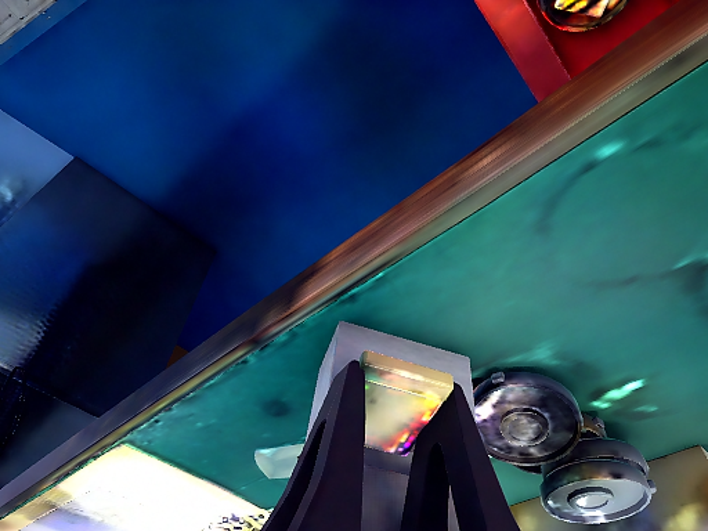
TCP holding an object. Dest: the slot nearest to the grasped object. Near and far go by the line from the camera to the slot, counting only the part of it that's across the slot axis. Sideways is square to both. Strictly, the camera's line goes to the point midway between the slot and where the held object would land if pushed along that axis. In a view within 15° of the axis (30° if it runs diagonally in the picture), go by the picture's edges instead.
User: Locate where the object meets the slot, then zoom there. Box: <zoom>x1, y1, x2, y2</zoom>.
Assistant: <zoom>260, 270, 510, 520</zoom>
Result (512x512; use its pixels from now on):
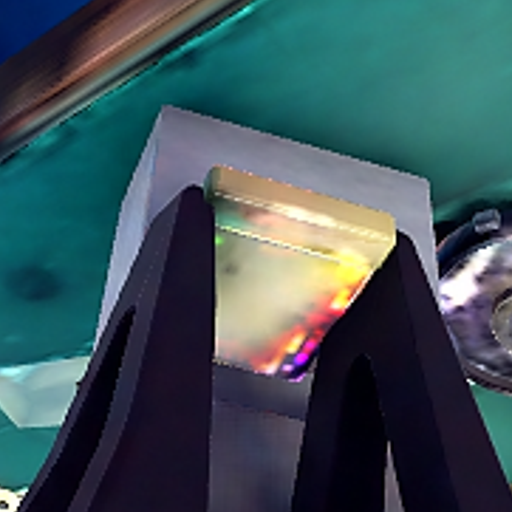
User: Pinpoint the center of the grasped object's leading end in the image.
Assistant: (220, 351)
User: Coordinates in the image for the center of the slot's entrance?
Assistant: (277, 389)
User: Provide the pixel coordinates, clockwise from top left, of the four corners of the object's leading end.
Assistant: (140, 315), (300, 357), (300, 386), (136, 343)
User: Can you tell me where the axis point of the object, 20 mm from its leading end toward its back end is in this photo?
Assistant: (268, 266)
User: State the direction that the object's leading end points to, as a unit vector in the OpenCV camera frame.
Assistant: [-0.29, 0.76, 0.58]
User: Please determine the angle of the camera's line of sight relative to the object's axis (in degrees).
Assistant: 37
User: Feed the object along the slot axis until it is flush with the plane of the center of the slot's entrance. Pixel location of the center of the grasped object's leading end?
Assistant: (196, 389)
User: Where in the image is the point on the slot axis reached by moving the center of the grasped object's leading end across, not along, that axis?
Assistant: (304, 351)
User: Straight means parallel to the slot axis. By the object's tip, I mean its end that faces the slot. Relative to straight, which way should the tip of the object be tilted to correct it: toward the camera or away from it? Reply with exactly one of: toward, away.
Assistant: away
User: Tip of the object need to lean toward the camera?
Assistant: No
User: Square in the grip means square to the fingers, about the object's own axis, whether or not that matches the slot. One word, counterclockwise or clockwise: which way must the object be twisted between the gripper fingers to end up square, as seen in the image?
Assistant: counterclockwise
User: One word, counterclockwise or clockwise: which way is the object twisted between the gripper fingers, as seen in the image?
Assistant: clockwise
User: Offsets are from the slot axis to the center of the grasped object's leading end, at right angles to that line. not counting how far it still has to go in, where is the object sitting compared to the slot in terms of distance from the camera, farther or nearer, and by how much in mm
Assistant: nearer, 8.7 mm
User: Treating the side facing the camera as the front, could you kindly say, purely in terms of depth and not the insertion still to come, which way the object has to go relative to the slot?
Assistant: Toward the back
